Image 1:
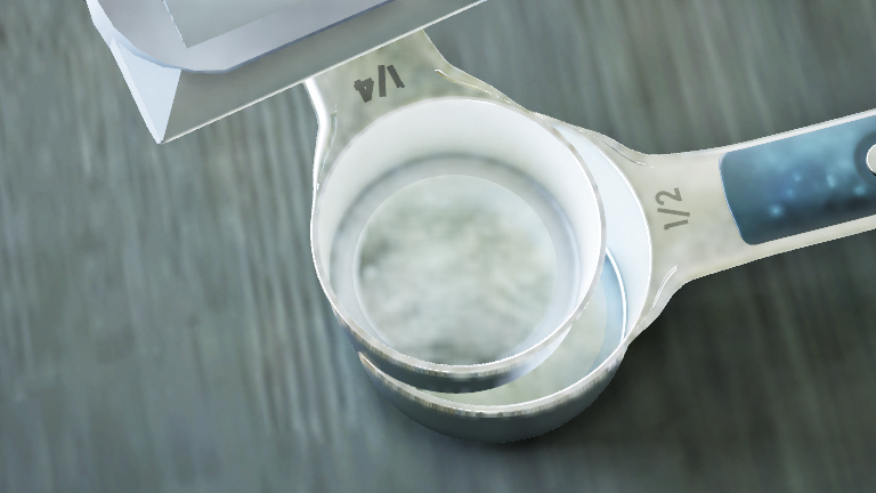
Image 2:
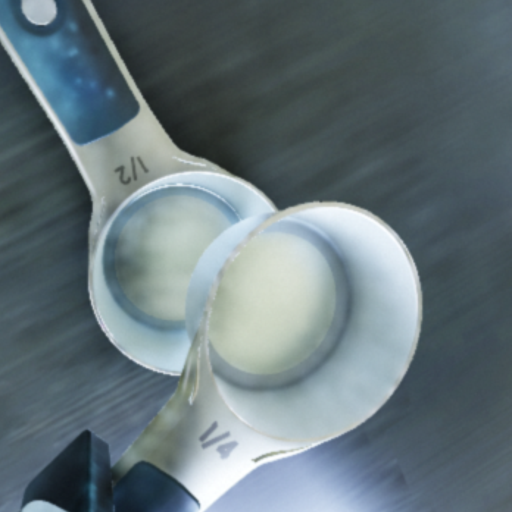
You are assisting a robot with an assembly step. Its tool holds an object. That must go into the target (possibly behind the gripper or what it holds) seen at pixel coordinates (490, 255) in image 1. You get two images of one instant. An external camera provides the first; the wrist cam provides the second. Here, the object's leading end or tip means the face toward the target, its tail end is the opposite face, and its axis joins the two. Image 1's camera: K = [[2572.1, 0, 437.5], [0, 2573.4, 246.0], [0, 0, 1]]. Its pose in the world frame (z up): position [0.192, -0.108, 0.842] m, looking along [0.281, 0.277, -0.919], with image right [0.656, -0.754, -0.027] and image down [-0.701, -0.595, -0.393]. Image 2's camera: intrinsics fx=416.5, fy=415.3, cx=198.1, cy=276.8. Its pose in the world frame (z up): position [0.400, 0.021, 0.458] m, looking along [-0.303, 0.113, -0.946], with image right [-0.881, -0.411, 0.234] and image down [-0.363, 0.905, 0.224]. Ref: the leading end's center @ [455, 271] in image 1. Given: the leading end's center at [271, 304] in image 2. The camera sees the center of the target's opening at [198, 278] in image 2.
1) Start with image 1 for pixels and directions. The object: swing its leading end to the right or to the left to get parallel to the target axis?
right
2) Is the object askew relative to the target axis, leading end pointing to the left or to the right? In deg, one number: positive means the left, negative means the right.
2.7
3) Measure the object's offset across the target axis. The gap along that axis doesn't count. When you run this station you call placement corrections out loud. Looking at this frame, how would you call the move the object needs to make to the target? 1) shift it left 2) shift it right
2
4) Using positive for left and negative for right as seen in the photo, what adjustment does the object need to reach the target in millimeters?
-7.6 mm
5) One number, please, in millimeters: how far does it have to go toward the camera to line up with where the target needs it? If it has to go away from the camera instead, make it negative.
-14.4 mm
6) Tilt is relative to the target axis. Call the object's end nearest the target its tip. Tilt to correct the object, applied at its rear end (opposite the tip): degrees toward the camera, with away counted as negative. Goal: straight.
-4.1°
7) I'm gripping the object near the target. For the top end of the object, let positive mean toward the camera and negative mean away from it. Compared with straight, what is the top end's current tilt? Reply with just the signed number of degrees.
4.1
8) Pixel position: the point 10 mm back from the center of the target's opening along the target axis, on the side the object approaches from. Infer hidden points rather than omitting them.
[489, 237]
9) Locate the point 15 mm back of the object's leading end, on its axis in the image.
[457, 248]
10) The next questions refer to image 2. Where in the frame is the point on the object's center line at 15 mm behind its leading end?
[297, 317]
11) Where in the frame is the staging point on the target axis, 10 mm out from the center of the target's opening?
[205, 285]
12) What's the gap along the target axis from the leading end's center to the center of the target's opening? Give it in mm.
25.9 mm
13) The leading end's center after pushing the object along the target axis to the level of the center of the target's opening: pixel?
[242, 283]
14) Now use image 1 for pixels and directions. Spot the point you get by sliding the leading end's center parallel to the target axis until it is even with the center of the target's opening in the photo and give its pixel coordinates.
[457, 317]
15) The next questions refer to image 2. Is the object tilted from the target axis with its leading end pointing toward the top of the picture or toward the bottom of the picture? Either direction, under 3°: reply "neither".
down
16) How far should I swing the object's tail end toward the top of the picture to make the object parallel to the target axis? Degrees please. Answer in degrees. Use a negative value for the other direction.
-3.8
